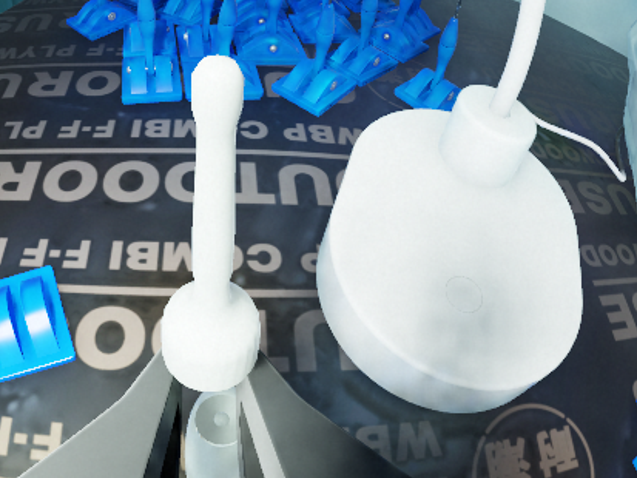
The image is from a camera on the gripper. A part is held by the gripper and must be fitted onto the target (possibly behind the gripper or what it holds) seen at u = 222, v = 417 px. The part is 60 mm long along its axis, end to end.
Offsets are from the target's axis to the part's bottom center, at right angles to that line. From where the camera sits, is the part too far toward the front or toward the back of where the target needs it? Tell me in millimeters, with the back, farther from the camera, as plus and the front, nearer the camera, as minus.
+3 mm
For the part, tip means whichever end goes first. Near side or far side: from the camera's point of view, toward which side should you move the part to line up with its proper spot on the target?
Near side
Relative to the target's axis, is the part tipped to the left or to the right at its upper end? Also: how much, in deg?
1.1° left
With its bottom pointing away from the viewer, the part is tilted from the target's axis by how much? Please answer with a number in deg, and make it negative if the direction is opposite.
-1.7
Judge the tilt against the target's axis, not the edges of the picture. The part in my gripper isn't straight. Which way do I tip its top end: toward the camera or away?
Toward the camera.
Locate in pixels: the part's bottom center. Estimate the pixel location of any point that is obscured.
[210, 348]
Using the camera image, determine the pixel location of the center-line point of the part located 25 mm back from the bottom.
[212, 273]
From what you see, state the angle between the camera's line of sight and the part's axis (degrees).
26.0
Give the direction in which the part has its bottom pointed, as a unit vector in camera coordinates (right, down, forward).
[-0.01, 0.65, 0.76]
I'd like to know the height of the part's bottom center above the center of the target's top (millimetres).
35
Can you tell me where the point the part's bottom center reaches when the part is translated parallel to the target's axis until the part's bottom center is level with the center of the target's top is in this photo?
[206, 404]
